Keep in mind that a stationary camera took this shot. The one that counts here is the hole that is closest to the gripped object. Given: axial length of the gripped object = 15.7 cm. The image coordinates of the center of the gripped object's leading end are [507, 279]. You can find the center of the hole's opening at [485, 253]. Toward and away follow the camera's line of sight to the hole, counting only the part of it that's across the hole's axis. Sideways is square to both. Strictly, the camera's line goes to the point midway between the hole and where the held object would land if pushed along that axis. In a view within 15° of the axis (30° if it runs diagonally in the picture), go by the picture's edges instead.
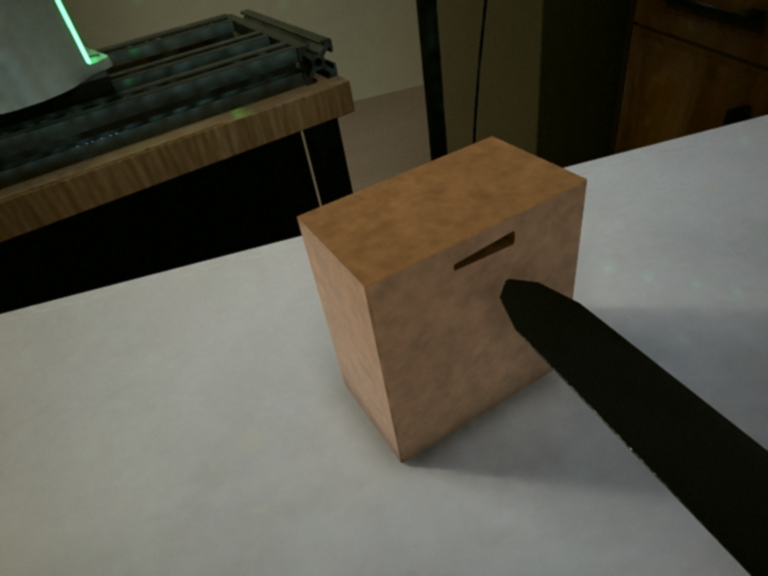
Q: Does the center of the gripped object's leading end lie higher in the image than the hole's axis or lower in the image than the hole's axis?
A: lower
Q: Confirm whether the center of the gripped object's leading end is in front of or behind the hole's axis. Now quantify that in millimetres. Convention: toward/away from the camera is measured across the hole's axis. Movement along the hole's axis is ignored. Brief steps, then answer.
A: Leading end at [507, 279], hole at [485, 253]
Gap along the axis ≈ 11.2 mm
Pushed straight in, it lands at [477, 258]
Its miss has a component of 3.2 px toward the viewer
Scale that way ≈ 2.53 px/mm
Offset = 3.2 / 2.53 = 1.3 mm
So: 1.3 mm in front
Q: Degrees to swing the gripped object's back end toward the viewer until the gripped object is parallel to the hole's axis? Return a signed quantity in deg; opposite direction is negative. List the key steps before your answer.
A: If it were straight, the gripped object would be seen about 55° from end-on
It's seen about 46° from end-on
Its back end leans 55 - 46 = 9° toward the viewer, so its leading end points away from the viewer
So: -9
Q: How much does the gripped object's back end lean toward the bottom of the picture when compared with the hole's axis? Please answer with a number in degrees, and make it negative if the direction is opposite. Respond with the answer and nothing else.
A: 5
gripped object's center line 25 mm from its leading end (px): [575, 342]
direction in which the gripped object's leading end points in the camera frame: [-0.35, -0.51, 0.79]
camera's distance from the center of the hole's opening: 13.5 cm
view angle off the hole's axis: 51°
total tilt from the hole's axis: 10°
